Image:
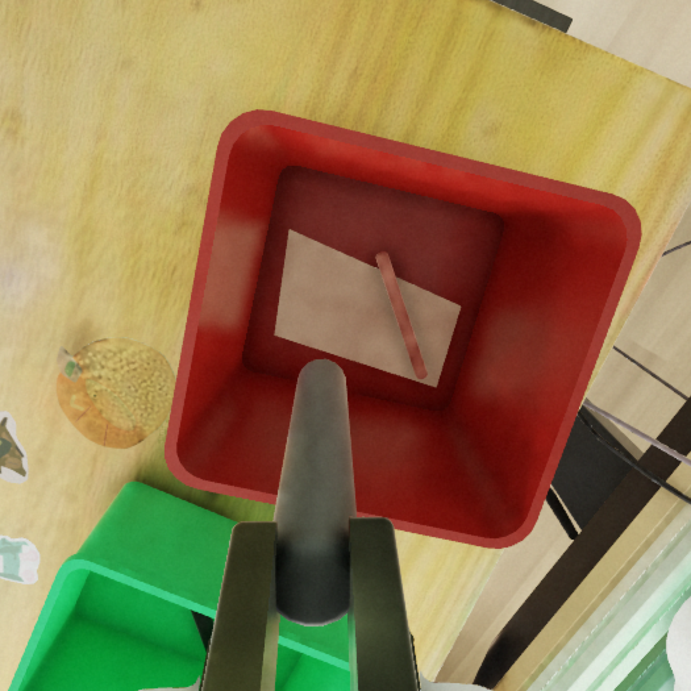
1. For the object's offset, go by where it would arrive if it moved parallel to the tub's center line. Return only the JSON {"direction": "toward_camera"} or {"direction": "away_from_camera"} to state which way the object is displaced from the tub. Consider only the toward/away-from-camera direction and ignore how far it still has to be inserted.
{"direction": "away_from_camera"}

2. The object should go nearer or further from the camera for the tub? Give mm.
Nearer, 6 mm.

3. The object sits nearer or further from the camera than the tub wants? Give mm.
Further, 6 mm.

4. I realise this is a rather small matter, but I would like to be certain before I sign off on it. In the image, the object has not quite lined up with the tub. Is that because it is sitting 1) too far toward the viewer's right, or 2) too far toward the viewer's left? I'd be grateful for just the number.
2

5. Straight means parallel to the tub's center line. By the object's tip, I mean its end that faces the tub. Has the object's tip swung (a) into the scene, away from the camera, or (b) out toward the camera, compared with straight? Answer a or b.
a
